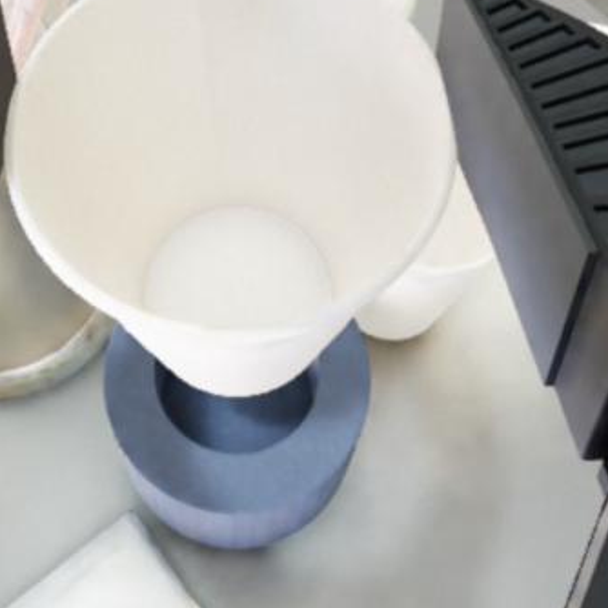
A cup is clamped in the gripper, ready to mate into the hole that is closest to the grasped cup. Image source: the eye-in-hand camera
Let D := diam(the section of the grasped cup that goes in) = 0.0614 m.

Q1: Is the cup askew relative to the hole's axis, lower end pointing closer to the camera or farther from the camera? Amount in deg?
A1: Farther, 6°

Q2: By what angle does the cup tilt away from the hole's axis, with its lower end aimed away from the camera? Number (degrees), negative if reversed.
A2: 6

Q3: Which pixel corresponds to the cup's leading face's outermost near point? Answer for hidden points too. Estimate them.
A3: (238, 397)

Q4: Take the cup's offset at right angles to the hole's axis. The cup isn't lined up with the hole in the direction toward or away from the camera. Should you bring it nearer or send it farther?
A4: Farther

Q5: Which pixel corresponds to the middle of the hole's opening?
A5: (236, 366)

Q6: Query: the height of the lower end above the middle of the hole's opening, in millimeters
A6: 97 mm

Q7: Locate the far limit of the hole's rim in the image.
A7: (236, 290)

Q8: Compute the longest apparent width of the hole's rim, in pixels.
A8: 165 px

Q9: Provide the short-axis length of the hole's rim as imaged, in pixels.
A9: 163 px

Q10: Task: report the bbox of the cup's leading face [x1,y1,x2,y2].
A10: [143, 213, 331, 396]

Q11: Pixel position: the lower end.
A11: (237, 299)

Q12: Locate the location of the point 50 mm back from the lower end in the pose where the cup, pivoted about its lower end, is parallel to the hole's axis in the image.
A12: (236, 205)

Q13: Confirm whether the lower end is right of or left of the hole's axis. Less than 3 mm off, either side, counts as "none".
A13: none

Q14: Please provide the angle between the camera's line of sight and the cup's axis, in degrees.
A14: 19°

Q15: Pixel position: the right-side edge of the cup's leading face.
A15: (331, 298)

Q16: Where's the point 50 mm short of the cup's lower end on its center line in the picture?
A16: (234, 226)

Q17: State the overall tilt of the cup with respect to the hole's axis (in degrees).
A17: 6°
